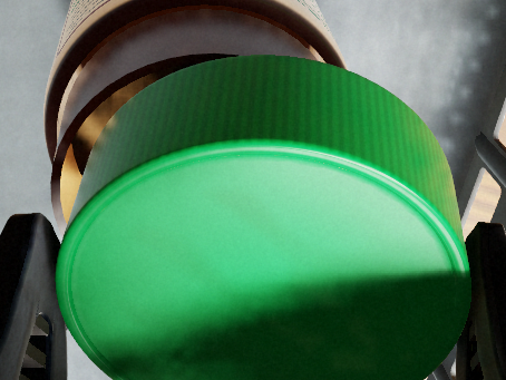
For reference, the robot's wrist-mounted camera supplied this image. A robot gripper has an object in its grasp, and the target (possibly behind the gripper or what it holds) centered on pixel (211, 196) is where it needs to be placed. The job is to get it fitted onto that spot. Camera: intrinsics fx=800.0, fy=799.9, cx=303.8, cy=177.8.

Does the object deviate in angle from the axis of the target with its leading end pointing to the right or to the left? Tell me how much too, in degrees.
9° right
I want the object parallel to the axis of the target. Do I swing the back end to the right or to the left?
Right
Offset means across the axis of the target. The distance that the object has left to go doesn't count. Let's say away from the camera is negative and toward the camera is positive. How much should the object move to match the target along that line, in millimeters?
+1 mm
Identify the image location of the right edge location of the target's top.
[363, 173]
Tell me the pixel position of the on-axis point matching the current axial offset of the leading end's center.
[213, 220]
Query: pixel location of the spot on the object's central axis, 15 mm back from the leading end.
[266, 273]
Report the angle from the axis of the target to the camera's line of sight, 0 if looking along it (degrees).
34
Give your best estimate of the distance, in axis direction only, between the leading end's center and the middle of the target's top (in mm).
8
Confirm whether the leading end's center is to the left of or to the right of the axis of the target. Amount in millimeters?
10 mm right
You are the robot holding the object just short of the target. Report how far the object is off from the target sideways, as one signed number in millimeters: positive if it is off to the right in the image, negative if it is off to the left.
+10 mm
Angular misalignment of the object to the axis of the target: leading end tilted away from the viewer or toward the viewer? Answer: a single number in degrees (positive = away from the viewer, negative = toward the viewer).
-5
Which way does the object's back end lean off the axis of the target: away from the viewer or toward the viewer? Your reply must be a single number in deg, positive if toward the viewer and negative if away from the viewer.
-5
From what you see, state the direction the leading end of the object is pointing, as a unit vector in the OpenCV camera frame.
[0.01, -0.62, 0.78]
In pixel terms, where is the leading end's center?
[269, 215]
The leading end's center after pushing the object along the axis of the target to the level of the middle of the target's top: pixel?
[264, 191]
